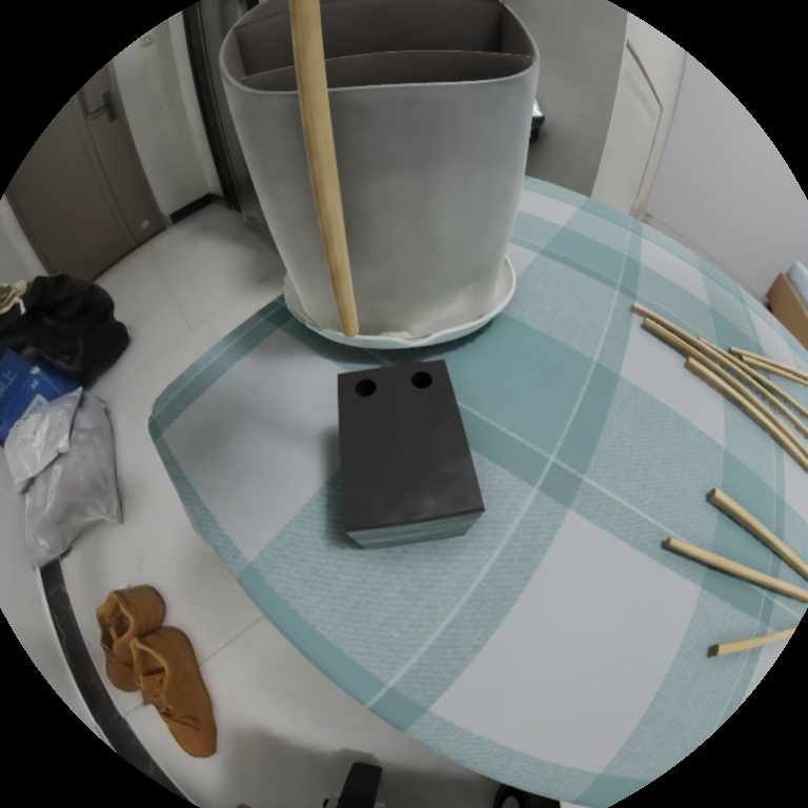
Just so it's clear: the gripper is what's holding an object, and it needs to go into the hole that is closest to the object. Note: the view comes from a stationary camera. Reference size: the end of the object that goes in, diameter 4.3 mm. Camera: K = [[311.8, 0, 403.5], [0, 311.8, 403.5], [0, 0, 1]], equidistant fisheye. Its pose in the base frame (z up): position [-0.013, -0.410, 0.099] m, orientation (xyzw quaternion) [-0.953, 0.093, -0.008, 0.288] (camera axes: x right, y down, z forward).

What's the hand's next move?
Tilt the object's tail end 12° closer to the camera, pivoting on its lower end. Shift the object 1.5 mm farther from the camera. Then guide it straight in.
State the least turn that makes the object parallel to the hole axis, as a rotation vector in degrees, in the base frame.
[12, 0, 0]
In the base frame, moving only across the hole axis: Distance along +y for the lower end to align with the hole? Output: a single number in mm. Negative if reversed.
+1.5
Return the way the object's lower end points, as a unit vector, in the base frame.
[-0.01, -0.22, -0.98]
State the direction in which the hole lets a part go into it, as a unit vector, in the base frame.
[0.00, 0.00, -1.00]
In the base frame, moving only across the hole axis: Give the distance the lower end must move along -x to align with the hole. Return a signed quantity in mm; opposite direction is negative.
-0.3
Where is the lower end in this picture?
[351, 334]
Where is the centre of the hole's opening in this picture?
[365, 387]
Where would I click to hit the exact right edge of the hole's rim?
[376, 385]
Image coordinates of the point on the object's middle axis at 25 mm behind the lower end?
[330, 217]
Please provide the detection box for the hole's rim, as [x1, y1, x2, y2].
[354, 379, 376, 396]
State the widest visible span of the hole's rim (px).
22
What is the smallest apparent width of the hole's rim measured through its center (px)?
17
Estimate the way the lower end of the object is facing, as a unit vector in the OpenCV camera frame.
[0.07, 0.72, 0.70]
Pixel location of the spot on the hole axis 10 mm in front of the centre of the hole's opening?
[359, 362]
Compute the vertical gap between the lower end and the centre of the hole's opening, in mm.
20.9
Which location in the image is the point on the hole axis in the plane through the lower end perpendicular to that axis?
[352, 329]
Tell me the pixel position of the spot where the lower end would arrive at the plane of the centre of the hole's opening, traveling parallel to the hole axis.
[365, 392]
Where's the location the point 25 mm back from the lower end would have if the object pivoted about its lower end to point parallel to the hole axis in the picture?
[328, 225]
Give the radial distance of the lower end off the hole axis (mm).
1.6
